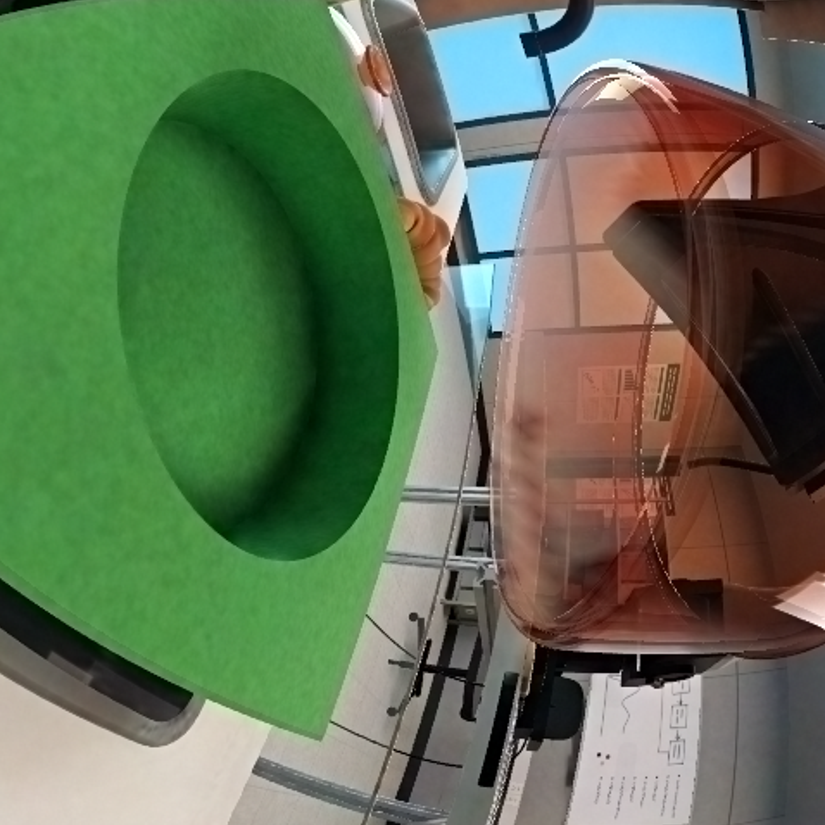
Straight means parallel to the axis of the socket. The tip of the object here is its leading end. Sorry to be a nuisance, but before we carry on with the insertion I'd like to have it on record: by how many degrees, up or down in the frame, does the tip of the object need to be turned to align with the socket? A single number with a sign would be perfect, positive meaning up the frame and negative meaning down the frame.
-11.5°
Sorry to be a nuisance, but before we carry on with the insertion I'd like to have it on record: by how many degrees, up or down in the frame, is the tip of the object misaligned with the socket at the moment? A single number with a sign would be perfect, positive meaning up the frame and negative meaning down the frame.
+11.5°
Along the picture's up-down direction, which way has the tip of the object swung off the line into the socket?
Upward
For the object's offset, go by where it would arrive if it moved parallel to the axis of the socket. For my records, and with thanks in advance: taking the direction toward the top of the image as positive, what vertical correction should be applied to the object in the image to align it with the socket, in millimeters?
+9 mm
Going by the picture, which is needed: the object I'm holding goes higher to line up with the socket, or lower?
higher
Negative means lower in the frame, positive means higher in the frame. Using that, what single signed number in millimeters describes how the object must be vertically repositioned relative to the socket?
+9 mm
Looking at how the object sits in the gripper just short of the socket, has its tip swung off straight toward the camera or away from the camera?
Its tip has swung 15.5° toward the camera.
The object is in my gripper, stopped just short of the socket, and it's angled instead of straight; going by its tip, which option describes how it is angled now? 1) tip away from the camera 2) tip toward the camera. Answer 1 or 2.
2
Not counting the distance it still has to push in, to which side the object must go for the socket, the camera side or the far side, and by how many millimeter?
To the far side, 2 mm.
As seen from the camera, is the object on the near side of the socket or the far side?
near
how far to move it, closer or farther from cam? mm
farther, 2 mm
